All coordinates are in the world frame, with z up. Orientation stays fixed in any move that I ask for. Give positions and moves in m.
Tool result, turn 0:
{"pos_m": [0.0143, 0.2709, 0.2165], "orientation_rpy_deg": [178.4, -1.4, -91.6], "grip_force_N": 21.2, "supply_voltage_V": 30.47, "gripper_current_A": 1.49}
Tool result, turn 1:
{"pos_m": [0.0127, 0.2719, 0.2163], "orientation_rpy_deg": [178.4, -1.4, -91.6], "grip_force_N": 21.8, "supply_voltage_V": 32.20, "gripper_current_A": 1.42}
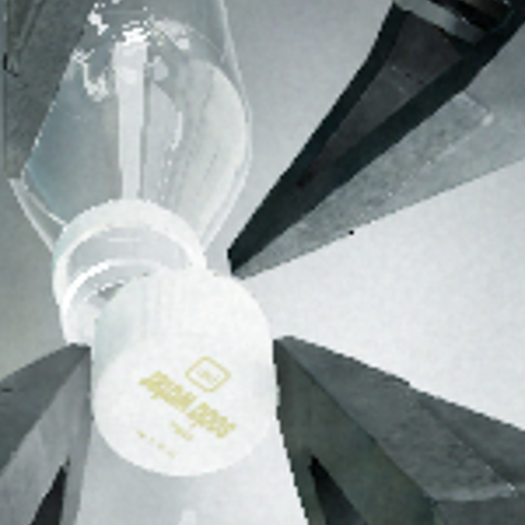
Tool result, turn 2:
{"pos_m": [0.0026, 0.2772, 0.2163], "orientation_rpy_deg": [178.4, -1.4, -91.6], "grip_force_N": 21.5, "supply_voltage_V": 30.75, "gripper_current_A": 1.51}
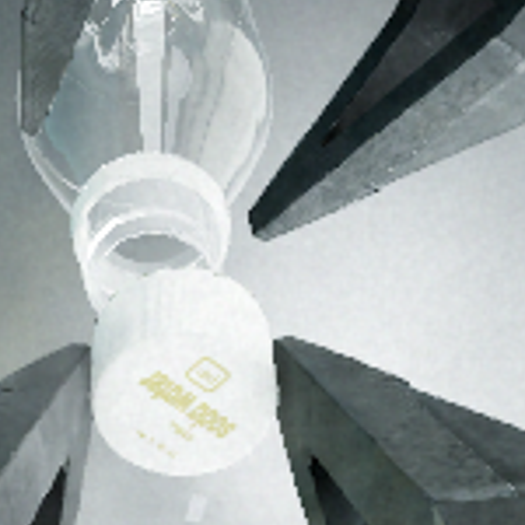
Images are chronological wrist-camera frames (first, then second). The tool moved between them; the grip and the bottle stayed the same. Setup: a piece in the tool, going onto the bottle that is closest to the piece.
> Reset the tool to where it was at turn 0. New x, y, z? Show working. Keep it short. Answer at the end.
Now at [0.0026, 0.2772, 0.2163]
Move by [0.0117, -0.0063, 0.0002]
x: 0.0026 + 0.0117 = 0.0143
y: 0.2772 - 0.0063 = 0.2709
z: 0.2163 + 0.0002 = 0.2165
Answer: [0.0143, 0.2709, 0.2165]

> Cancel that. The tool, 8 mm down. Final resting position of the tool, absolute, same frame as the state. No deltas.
[0.0026, 0.2772, 0.2083]
